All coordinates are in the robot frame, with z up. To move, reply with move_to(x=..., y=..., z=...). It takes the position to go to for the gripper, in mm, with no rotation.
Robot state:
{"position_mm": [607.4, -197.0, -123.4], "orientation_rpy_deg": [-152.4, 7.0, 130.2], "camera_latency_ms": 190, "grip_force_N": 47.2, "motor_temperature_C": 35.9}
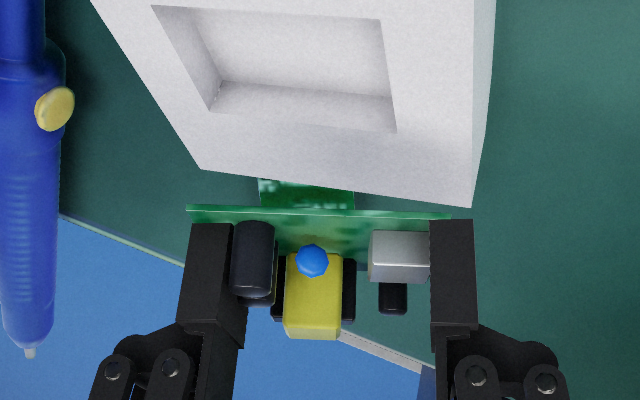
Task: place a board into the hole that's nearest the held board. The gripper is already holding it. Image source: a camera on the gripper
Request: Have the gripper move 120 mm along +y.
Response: move_to(x=607.4, y=-77.0, z=-123.4)
